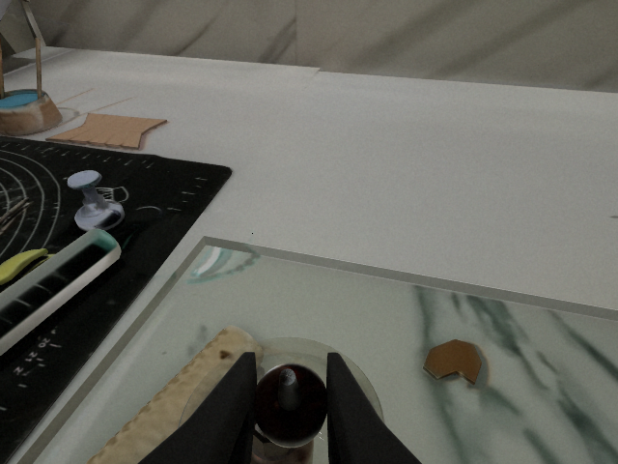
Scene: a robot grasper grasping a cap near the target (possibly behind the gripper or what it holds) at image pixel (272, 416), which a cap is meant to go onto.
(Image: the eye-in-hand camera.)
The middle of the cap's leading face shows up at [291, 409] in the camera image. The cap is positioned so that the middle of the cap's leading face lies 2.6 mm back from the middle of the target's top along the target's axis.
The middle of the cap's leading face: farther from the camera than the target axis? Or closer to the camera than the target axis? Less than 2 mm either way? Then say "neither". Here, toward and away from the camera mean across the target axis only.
neither
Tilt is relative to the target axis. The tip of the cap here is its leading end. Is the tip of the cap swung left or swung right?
It's swung right.
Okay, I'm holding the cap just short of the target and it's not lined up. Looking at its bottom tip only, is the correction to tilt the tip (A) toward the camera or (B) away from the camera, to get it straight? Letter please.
A
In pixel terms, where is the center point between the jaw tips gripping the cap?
[291, 368]
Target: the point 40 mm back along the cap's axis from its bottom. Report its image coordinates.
[287, 379]
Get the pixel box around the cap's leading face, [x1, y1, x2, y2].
[257, 374, 325, 448]
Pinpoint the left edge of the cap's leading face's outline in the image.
[257, 414]
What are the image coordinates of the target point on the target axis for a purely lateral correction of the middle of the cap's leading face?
[272, 412]
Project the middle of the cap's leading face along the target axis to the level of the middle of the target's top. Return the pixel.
[291, 413]
